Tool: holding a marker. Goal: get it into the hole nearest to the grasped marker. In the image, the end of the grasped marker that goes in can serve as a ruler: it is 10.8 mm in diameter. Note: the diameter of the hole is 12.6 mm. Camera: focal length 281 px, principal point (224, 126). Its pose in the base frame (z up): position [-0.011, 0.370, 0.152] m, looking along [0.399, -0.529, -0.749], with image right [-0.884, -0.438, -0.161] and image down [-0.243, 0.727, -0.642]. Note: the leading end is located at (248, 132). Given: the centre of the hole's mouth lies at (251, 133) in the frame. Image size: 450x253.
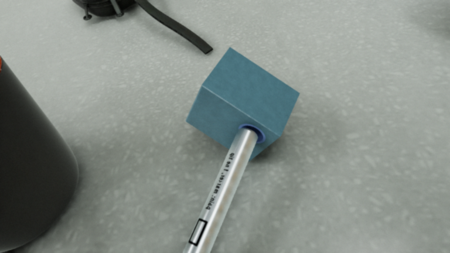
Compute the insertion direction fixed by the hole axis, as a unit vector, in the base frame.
[0.00, -1.00, 0.00]
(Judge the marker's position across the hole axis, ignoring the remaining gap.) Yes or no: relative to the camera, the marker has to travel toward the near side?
No
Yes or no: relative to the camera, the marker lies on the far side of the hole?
No
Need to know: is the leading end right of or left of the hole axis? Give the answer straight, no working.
Left
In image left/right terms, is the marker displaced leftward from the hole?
Yes
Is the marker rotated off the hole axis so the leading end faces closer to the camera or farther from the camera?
Closer
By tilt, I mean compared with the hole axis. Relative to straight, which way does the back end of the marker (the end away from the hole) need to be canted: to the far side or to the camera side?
Camera side
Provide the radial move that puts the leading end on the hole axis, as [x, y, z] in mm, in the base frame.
[-0.6, 0.0, -3.1]
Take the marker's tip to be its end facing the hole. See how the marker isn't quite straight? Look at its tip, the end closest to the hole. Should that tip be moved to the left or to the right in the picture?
Right
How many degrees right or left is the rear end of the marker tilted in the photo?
4° right.
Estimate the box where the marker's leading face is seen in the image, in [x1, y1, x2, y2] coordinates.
[238, 126, 258, 138]
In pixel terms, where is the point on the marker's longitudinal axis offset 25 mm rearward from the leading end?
(229, 176)
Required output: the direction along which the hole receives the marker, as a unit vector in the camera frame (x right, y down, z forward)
[0.44, -0.73, 0.53]
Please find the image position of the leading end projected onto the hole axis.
(250, 136)
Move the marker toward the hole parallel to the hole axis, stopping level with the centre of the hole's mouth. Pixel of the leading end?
(250, 129)
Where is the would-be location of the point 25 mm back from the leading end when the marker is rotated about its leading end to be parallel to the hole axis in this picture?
(227, 172)
